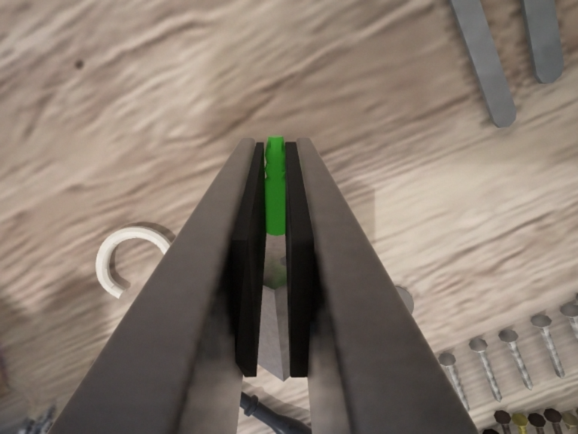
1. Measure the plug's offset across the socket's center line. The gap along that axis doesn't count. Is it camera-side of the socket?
No.
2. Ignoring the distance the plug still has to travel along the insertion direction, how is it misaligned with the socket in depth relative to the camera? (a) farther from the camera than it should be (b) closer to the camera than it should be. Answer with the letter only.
a
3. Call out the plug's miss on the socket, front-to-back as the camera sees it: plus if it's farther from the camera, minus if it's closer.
+6 mm
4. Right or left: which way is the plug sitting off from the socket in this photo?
left
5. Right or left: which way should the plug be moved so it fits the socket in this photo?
right
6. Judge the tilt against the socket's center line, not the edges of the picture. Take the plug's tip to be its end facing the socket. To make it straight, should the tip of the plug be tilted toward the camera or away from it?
The tip should be tilted 9° toward the camera.
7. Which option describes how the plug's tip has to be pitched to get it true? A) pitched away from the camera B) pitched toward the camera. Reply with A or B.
B
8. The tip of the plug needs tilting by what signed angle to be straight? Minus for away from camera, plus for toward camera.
+9°
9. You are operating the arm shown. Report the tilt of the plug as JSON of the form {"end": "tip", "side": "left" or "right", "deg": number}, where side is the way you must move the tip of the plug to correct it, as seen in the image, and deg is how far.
{"end": "tip", "side": "right", "deg": 4}
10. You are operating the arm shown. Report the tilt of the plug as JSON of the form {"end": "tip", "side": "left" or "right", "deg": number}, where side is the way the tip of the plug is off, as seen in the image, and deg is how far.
{"end": "tip", "side": "left", "deg": 4}
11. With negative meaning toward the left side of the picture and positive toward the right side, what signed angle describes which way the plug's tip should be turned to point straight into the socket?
+4°
